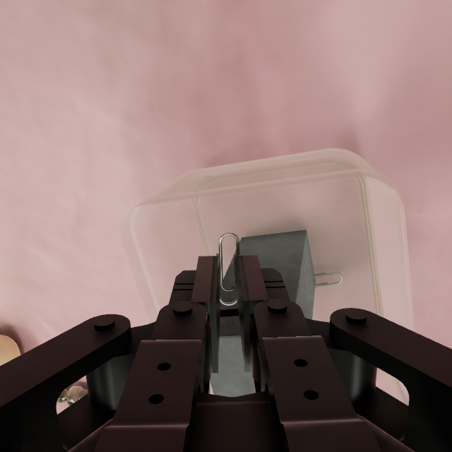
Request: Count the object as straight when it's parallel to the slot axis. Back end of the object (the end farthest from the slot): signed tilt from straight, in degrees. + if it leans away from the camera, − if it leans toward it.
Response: -3.2°
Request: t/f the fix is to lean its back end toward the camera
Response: false
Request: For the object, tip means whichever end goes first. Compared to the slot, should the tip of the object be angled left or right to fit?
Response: Right.
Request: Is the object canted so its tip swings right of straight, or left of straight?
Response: Left
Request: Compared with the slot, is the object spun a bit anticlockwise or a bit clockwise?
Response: anticlockwise
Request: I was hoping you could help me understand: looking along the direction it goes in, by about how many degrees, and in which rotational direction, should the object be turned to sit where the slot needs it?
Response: 15.3° clockwise
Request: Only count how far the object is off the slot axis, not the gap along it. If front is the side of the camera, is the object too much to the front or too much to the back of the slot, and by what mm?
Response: Too much to the front, 5.2 mm.
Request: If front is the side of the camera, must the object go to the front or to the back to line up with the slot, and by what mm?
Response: To the back, 5.2 mm.
